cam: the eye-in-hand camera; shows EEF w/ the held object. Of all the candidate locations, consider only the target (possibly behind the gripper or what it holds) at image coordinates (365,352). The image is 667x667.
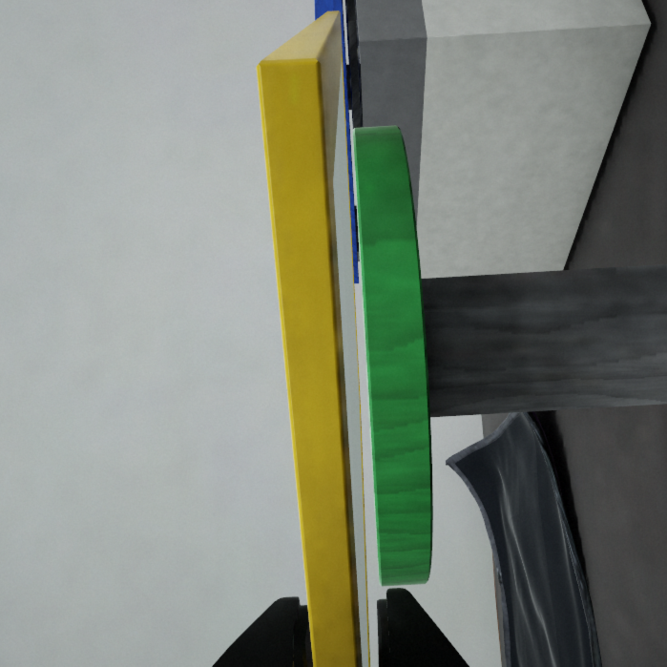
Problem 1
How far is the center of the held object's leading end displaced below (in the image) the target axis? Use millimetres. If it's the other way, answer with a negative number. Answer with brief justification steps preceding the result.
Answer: Leading end at (355, 360), target at (365, 352)
Gap along the axis ≈ 1.8 mm
Pushed straight on, it lands at (365, 359)
Its miss has a component of 7.5 px down in the image
Scale that way ≈ 6.09 px/mm
Offset = 7.5 / 6.09 = 1.2 mm
Final answer: 1.2

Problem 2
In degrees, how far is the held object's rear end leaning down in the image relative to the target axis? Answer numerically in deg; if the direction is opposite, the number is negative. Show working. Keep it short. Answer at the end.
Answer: Leading end at (355, 360)
10 mm back along its center line: (294, 363)
If it were straight, that would be at (294, 363)
The difference has a component of 0.6 px up in the image
At about 6.09 px/mm, that's 0.6 / 6.09 = 0.1 mm
Its rear end leans asin(0.1 / 10) = 1° that way, so its leading end points down in the image
Final answer: -1
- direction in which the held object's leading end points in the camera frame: [1.00, -0.05, -0.01]
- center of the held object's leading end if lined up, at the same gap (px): (354, 352)
